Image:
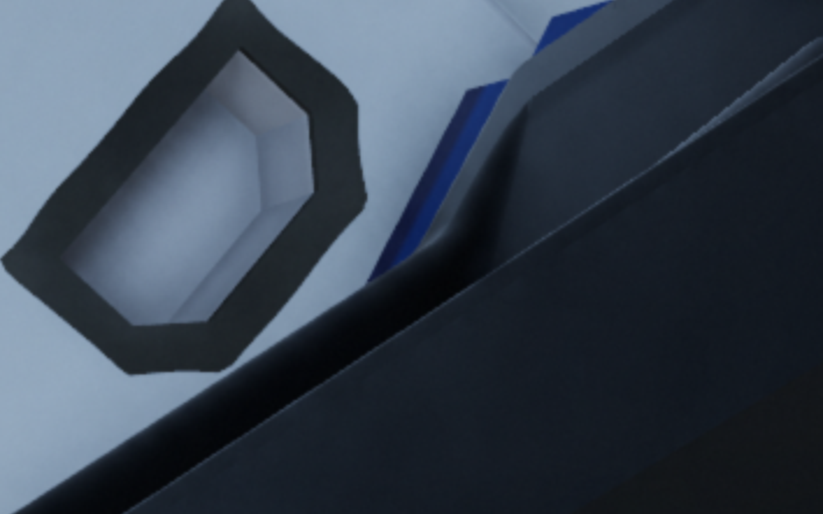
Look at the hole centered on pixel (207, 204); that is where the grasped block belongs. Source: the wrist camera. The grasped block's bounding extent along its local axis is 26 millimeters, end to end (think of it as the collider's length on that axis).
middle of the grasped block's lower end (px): (457, 227)
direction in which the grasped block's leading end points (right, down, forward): [-0.52, 0.16, 0.84]
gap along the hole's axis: 4.3 mm
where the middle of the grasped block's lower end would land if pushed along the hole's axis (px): (432, 234)
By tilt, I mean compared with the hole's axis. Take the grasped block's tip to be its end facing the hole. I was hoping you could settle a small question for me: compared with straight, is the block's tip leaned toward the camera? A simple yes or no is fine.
Yes
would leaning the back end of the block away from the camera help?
no
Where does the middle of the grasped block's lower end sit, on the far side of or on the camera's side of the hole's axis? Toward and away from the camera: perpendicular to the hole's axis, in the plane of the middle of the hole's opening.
far side
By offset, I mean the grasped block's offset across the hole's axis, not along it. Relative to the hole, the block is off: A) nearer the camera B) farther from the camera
B
